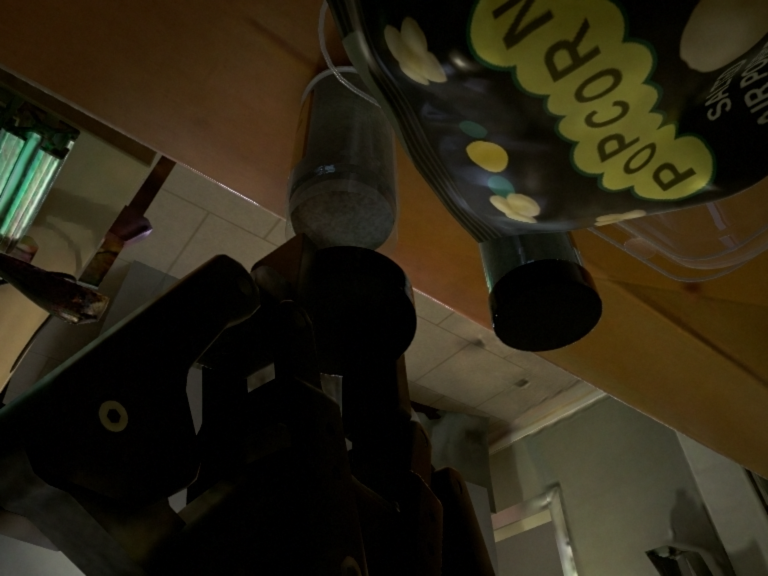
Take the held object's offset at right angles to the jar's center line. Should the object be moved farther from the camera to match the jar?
No
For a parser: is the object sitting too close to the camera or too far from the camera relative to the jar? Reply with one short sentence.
It is too far from the camera.
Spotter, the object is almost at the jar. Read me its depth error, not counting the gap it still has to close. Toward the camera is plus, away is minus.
-7 mm
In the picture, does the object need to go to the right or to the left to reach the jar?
It needs to go to the left.
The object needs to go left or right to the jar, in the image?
Left
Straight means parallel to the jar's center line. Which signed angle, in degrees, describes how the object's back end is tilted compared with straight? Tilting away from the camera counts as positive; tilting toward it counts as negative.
-8°
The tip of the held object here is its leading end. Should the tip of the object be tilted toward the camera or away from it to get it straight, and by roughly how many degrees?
Toward the camera, 8°
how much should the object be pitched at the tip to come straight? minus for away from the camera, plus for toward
+8°
